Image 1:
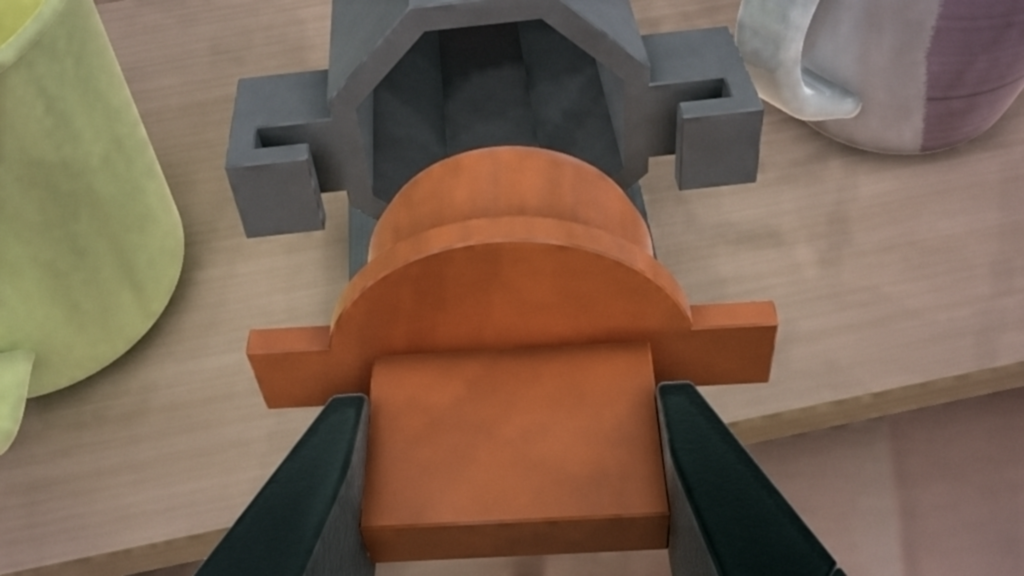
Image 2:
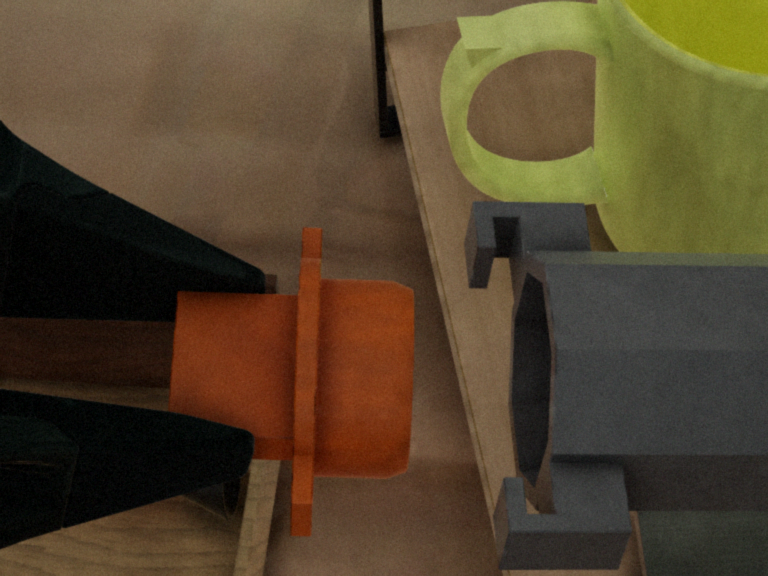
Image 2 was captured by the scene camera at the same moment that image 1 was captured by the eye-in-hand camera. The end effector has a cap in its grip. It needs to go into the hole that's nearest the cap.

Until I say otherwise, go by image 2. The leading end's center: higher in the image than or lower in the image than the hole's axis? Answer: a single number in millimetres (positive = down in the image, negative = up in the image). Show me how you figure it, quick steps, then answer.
Leading end at (409, 380), hole at (530, 379)
Gap along the axis ≈ 23.8 mm
Pushed straight in, it lands at (530, 381)
Its miss has a component of 2.3 px down in the image
Scale that way ≈ 5.13 px/mm
Offset = 2.3 / 5.13 = 0.4 mm
=> 0.4
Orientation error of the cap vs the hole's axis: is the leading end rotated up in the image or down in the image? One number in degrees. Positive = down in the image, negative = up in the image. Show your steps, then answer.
Leading end at (409, 380)
30 mm back along its center line: (255, 375)
If it were straight, that would be at (255, 379)
The difference has a component of 3.9 px up in the image
At about 5.18 px/mm, that's 3.9 / 5.18 = 0.8 mm
Its rear end leans asin(0.8 / 30) = 2° that way, so its leading end points down in the image
=> 2
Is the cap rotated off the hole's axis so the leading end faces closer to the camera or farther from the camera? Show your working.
If it were straight, the cap would be seen about 82° from end-on
It's seen about 88° from end-on
Its rear end leans 88 - 82 = 6° farther from the camera, so its leading end points closer to the camera
=> Closer
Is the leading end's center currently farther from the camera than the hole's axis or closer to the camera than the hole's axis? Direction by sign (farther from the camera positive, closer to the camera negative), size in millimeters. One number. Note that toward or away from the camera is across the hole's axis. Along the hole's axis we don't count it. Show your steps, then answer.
Image 2: leading end at (409, 380), hole at (530, 379)
Image 1: leading end at (510, 243), hole at (494, 139)
Let g be the gap along the axis, d the offset away from image 2's camera, and s the offset downward in image 2
s ≈ 0.5 mm
In image 2 it looks 23.4 mm out along the axis: 0.98 g + 0.18 d = 23.4
In image 1 it looks 0.3 mm across the axis (right is positive): -0.59 d + 0.81 s = 0.3
Solving: g = 23.8 mm, d = 0.2 mm
=> 0.2
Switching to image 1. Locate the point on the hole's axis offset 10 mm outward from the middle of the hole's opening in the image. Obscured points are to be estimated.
(499, 180)
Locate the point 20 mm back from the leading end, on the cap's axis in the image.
(512, 356)
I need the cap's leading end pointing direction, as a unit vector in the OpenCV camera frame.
[-0.02, -0.74, 0.67]
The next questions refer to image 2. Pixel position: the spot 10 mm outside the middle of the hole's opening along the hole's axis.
(480, 378)
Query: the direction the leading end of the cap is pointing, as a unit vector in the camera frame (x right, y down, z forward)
[1.00, 0.03, 0.02]
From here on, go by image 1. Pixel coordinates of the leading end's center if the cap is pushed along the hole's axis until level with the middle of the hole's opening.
(496, 141)
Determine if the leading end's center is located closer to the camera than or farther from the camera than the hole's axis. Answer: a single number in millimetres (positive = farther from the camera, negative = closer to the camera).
0.3
